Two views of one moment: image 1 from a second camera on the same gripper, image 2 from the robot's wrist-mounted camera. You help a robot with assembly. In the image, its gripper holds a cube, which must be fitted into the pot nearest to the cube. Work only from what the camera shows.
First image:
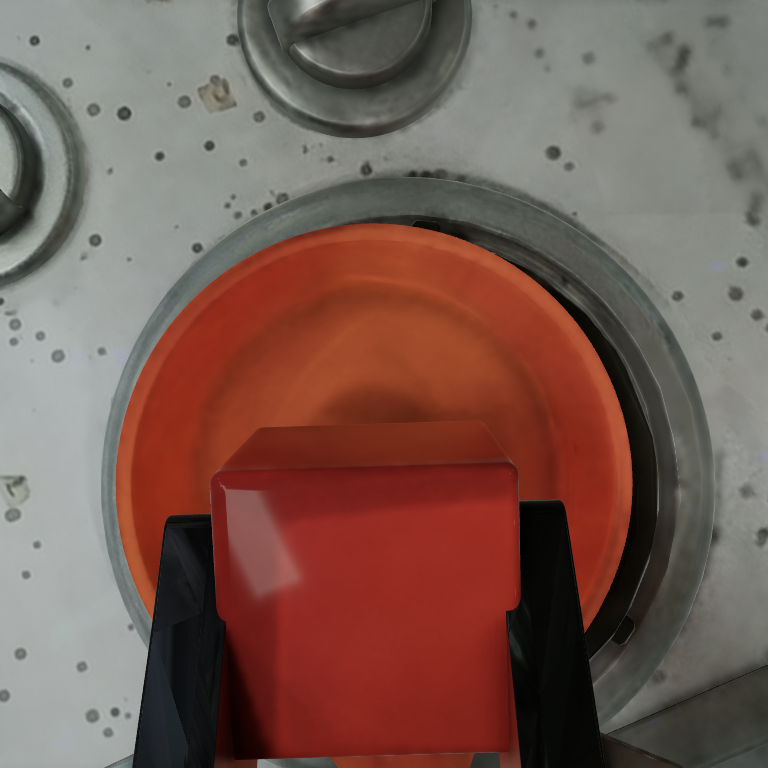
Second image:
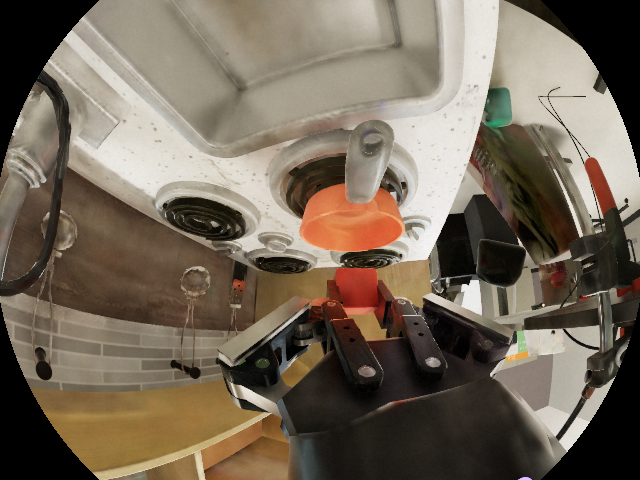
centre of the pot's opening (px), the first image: (372, 483)
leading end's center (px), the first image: (373, 533)
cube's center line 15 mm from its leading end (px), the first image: (371, 570)
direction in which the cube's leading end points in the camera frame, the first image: [0.01, -0.11, 0.99]
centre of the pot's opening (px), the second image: (352, 235)
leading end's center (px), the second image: (353, 274)
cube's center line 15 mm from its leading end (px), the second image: (354, 293)
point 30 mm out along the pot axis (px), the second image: (353, 269)
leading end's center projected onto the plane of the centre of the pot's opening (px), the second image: (352, 233)
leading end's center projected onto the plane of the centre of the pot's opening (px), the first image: (377, 503)
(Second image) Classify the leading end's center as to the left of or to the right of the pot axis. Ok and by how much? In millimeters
0.1 mm left
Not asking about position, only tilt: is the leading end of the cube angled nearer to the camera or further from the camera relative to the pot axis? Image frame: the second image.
further
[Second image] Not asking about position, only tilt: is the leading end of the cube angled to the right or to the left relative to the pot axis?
left
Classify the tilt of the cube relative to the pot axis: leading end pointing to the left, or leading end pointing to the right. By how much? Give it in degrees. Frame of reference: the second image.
2° left
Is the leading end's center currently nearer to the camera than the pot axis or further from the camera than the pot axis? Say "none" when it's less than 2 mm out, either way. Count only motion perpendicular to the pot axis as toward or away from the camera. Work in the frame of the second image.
nearer
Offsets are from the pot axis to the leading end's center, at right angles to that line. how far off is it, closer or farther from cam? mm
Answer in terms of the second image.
closer, 3.6 mm
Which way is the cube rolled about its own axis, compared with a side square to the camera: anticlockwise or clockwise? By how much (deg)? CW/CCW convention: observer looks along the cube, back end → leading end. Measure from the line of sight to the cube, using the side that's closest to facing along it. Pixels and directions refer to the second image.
11° clockwise
